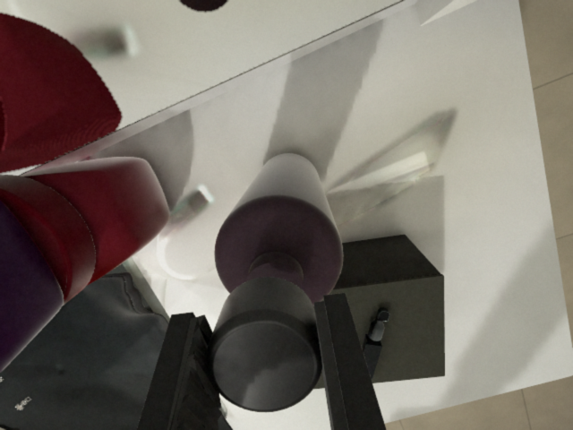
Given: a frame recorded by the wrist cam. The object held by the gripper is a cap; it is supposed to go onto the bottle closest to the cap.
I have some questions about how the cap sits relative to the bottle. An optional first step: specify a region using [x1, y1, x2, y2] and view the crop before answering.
[130, 210, 350, 430]
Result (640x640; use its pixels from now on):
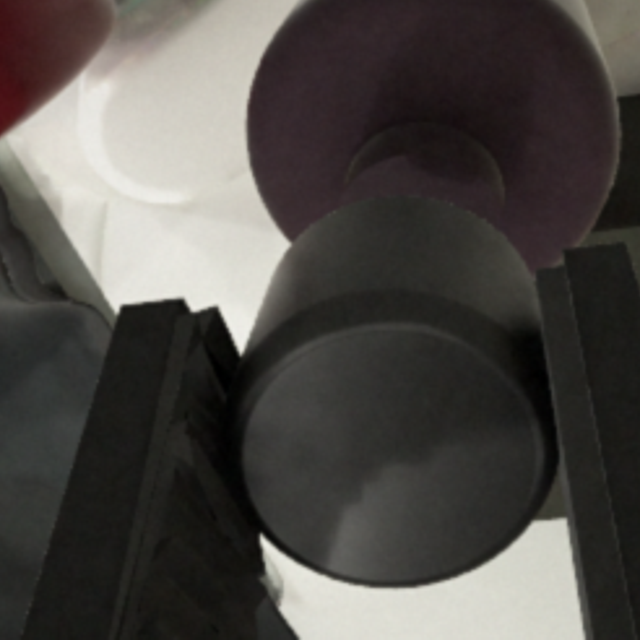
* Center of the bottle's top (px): [419, 230]
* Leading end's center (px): [402, 320]
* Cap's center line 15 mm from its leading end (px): [395, 402]
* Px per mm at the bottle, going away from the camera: 5.7
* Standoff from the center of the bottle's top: 25.1 mm
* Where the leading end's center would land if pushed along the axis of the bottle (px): [418, 212]
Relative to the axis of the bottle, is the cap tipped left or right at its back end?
Right
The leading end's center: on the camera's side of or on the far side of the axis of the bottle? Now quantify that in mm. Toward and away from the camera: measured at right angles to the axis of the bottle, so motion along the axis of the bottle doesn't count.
3.1 mm to the camera's side
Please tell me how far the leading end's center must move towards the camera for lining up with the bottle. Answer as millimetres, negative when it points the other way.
-3.1
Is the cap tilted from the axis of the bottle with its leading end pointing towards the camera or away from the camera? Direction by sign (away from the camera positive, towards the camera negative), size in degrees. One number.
5
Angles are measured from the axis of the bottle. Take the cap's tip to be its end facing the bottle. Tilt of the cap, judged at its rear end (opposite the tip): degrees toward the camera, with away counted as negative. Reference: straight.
5°
